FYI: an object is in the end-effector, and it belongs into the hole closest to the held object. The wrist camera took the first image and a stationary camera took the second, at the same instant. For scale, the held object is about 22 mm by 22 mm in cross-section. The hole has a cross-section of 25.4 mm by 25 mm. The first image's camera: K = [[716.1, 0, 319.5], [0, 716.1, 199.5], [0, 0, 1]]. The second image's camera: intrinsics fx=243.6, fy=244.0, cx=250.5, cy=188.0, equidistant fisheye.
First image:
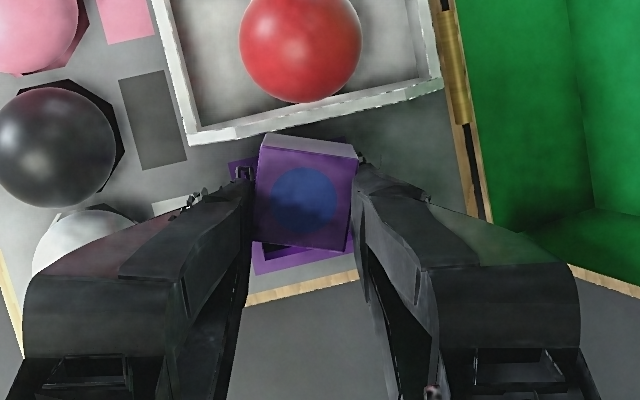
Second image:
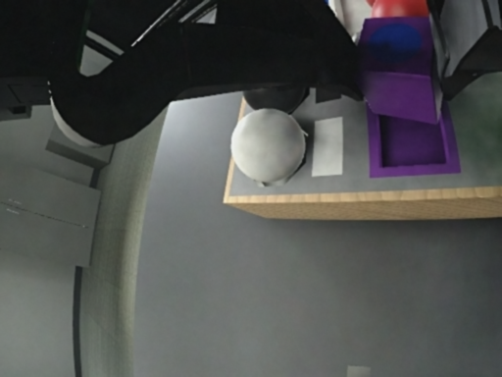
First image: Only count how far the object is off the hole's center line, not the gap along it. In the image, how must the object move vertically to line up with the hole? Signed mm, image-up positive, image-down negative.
-8.9 mm

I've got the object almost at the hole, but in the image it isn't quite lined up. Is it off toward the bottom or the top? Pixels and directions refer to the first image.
top

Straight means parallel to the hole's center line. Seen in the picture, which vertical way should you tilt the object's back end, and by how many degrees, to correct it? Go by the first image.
Up, 2°

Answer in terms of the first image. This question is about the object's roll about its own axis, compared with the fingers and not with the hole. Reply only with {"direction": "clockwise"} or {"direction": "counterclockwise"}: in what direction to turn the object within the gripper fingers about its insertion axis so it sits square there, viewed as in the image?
{"direction": "counterclockwise"}

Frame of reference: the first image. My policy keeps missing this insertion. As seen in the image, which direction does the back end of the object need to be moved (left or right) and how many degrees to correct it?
Right, 5 degrees

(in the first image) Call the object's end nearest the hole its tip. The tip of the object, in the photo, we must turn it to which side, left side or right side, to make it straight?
left

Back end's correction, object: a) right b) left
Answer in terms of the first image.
a

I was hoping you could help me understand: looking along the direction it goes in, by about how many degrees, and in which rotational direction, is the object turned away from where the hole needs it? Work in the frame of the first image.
20° clockwise

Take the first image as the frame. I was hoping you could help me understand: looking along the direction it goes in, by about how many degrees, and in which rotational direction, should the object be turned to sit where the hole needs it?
20° counterclockwise

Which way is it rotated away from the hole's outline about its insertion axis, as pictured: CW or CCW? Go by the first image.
CW
